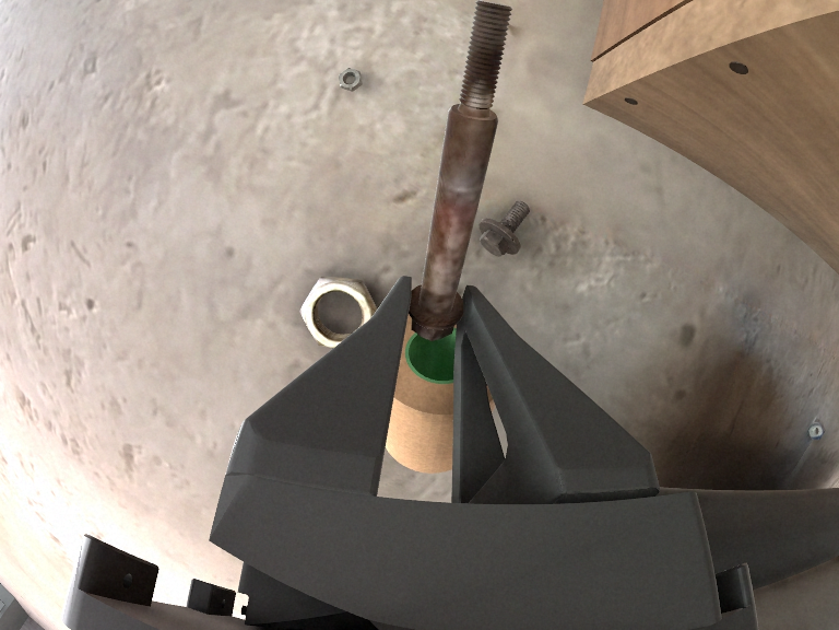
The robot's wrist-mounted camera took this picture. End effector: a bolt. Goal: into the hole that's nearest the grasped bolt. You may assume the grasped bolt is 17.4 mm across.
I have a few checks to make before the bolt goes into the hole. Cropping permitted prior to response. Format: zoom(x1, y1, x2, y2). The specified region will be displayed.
zoom(280, 120, 560, 400)
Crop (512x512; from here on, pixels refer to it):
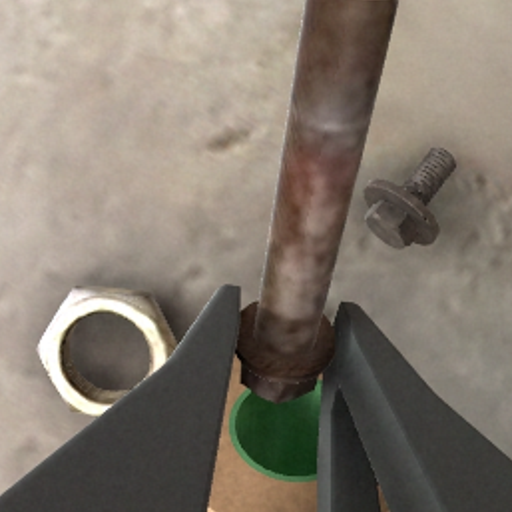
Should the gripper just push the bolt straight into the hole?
Not yet. Swing the bolt's rear end 4° left, pivoting on its leading end. Shift the bolt 4.3 mm right. Then slide it straight in.
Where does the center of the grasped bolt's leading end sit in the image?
(277, 372)
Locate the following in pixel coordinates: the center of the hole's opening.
(295, 425)
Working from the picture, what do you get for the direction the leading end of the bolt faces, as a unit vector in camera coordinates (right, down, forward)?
[-0.10, 0.63, 0.77]
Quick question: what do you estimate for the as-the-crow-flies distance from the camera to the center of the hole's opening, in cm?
13.2 cm
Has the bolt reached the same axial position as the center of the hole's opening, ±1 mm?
No
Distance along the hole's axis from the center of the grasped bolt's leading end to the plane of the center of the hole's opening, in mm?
14.1 mm
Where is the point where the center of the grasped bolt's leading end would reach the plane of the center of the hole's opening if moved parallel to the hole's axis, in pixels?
(272, 420)
